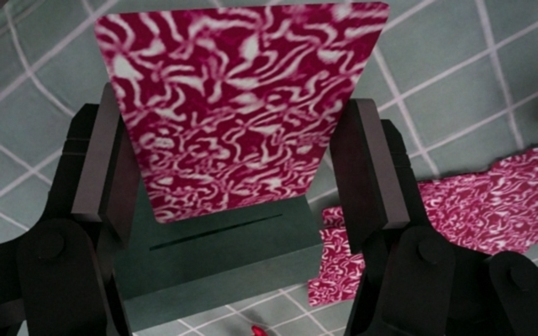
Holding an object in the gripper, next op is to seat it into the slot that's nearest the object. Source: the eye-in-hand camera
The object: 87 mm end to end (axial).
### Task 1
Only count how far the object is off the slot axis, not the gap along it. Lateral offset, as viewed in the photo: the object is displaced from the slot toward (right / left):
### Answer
Right
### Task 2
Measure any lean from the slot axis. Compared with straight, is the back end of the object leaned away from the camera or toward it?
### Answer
Toward the camera
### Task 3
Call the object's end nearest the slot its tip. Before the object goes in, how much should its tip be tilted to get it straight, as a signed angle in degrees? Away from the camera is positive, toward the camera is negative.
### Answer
-7°
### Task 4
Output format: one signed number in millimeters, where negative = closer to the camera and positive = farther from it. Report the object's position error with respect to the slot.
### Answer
-4.6
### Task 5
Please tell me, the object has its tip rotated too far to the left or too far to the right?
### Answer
Too far to the left.
